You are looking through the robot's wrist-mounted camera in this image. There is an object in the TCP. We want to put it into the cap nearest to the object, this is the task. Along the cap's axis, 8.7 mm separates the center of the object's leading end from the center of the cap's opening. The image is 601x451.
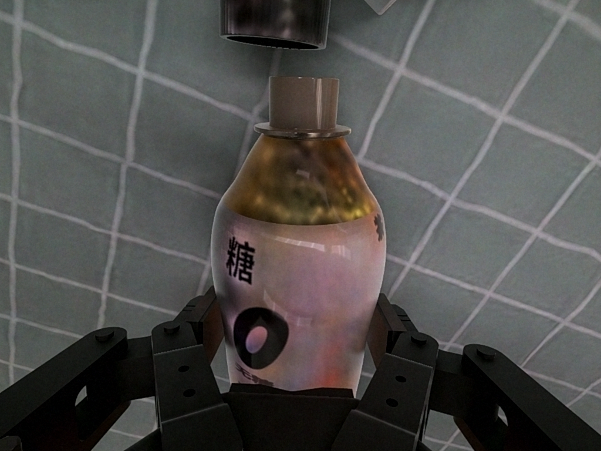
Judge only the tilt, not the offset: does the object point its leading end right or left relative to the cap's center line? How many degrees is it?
Left, 3°
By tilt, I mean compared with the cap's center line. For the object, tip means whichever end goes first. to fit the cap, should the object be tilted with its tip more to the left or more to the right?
right
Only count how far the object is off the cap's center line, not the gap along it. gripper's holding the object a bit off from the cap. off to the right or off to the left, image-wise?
to the right
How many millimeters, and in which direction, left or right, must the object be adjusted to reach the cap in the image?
10.2 mm, left
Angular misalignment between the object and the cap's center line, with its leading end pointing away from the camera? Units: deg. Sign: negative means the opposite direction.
+2
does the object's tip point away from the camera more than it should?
yes
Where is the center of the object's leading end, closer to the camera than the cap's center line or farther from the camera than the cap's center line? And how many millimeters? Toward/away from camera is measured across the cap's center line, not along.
Unclear from this view: probably between 6.0 mm closer and 7.0 mm farther. I'd look again from closer, or from another side.
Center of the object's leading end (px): (304, 77)
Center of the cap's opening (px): (273, 42)
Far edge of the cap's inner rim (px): (275, 46)
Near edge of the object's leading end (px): (306, 76)
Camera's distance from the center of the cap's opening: 11.2 cm
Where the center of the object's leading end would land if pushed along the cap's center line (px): (306, 46)
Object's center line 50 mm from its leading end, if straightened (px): (292, 222)
